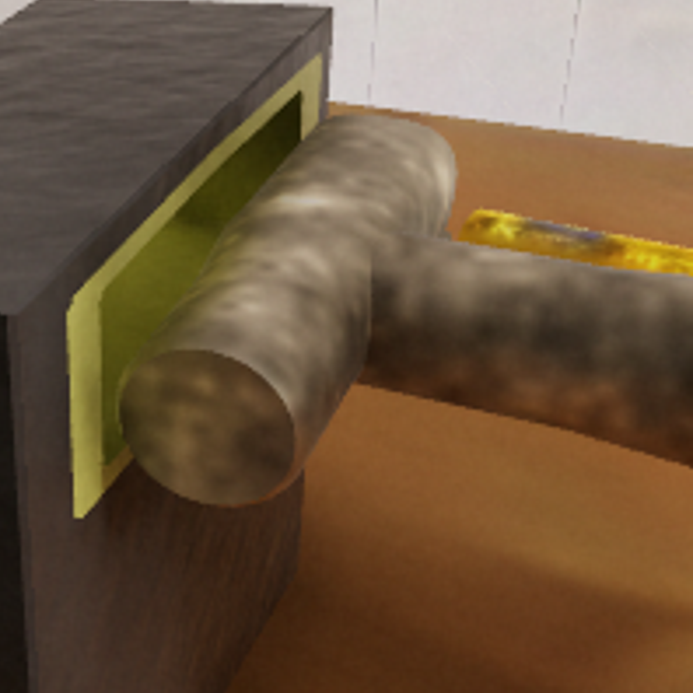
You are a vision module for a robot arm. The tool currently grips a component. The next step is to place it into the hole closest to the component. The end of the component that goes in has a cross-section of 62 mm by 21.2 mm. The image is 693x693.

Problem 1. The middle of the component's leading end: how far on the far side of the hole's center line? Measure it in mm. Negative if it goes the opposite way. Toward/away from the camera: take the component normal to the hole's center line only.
-2.6
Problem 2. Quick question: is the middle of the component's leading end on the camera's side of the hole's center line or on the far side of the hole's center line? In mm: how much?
camera's side, 2.6 mm
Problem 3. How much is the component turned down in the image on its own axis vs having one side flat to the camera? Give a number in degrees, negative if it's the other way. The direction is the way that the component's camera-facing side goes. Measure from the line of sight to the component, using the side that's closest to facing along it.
29
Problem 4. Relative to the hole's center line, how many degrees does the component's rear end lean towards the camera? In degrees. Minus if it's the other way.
-3
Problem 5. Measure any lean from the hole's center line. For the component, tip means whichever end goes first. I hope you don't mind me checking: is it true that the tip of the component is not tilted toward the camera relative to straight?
No
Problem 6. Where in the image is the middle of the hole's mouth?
[212, 261]
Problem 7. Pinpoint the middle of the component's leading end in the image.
[208, 275]
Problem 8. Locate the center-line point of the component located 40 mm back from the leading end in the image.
[583, 348]
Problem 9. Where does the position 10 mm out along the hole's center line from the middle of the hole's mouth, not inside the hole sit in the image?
[296, 272]
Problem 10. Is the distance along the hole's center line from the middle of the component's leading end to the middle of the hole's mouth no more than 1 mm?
yes
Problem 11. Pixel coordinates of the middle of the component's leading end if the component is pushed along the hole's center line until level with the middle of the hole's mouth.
[202, 274]
